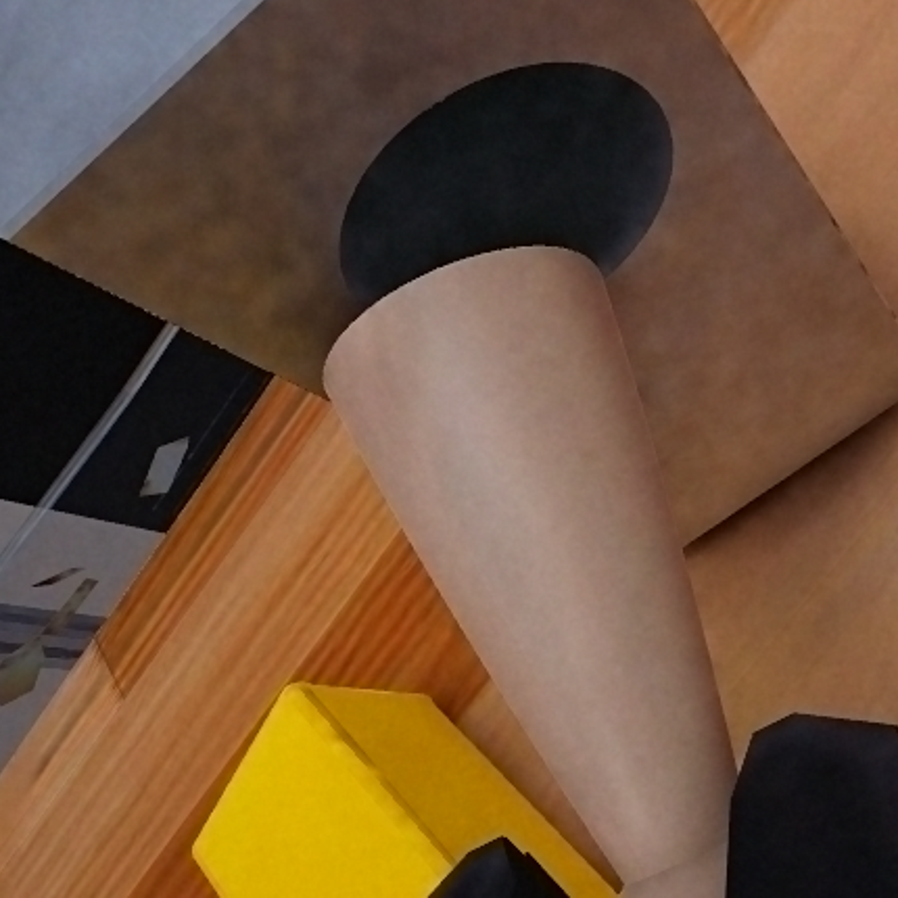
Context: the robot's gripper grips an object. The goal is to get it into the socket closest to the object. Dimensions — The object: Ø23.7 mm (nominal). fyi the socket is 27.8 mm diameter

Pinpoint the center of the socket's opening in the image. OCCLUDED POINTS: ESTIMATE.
(512, 216)
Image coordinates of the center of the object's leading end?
(465, 336)
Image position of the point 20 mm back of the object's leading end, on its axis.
(562, 562)
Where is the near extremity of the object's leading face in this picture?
(422, 274)
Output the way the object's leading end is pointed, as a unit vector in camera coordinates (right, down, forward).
[-0.37, -0.85, 0.38]
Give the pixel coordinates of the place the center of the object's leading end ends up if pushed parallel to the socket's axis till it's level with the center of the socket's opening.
(448, 301)
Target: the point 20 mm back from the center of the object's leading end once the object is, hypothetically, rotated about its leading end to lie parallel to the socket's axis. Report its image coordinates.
(567, 540)
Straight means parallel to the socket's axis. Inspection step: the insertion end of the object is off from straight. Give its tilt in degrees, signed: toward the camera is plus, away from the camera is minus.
11°
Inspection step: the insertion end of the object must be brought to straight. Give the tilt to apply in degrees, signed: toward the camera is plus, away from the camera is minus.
-11°
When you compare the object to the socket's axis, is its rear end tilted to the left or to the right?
left
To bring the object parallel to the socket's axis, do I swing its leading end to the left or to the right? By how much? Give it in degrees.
left, 4 degrees
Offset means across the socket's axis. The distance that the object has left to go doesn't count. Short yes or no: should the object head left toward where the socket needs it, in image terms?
No
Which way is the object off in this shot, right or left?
It's off to the left.
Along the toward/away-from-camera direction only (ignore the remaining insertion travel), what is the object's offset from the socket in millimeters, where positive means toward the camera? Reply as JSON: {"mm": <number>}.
{"mm": -5.5}
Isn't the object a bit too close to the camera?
No
